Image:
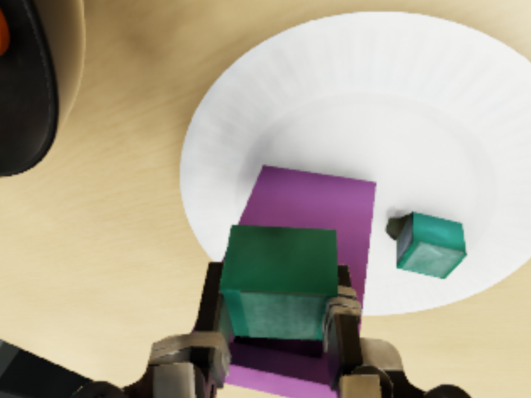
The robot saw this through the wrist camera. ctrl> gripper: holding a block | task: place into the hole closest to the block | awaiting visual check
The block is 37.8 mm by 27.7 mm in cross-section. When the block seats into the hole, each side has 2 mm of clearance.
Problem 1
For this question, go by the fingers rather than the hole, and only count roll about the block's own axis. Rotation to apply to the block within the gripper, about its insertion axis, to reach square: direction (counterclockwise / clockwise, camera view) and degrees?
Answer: counterclockwise, 2°
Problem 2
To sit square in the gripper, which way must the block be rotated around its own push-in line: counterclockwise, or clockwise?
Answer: It must be rotated counterclockwise, by 2 degrees.
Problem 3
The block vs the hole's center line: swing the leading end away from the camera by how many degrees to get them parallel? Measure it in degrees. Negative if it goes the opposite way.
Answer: -4
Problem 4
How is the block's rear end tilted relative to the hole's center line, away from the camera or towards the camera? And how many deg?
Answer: 4 deg towards
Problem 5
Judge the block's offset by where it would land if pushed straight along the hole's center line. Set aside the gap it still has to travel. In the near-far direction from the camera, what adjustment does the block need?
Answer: Move it nearer the camera.
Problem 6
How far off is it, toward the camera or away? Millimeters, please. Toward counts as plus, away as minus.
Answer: -1.7 mm
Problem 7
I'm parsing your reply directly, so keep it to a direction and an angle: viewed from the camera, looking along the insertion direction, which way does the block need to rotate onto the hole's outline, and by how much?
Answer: clockwise 10°
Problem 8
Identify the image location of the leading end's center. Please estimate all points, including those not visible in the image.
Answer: [280, 310]
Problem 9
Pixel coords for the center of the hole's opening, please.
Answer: [280, 317]
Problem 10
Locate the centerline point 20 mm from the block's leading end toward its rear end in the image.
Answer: [280, 286]
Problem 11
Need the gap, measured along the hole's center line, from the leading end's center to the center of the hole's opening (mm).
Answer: 3.4
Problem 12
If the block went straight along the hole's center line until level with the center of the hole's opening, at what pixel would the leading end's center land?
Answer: [280, 313]
